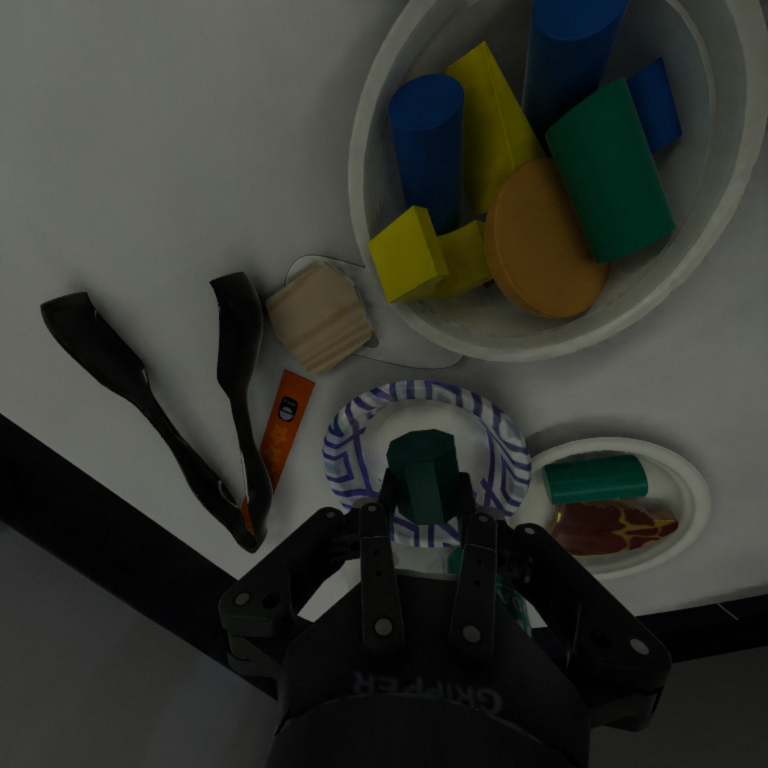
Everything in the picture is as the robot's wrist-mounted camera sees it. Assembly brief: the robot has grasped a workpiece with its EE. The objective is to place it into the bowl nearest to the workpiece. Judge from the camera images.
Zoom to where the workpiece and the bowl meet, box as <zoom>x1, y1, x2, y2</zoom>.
<zoom>240, 270, 660, 690</zoom>
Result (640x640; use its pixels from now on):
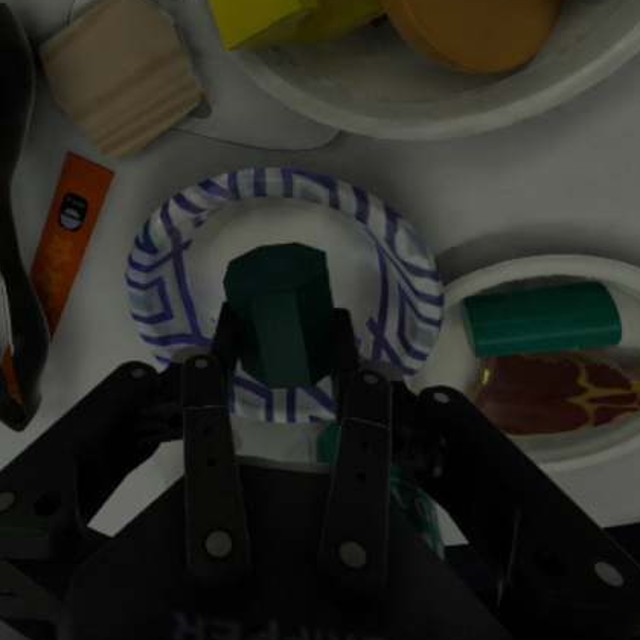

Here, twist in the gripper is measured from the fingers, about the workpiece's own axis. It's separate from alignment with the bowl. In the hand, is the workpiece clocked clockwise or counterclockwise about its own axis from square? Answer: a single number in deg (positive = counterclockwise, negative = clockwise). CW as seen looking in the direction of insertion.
11

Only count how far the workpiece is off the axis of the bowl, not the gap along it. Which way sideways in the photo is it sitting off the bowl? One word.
right

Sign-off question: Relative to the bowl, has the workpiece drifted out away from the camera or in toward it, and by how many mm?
In toward the camera, 30.5 mm

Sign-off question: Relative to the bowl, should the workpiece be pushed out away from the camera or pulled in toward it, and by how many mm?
Out away from the camera, 30.5 mm

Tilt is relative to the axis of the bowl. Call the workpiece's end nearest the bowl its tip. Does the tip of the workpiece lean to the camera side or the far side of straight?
It leans to the far side, by 8°.
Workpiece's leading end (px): (285, 286)
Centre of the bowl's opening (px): (274, 316)
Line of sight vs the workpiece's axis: 30°
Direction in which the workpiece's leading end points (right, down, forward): [0.16, -0.31, 0.94]
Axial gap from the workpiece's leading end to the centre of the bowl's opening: 1.46 cm
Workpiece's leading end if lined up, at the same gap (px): (273, 339)
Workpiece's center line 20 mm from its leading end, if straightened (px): (283, 319)
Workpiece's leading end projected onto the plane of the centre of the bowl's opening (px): (286, 265)
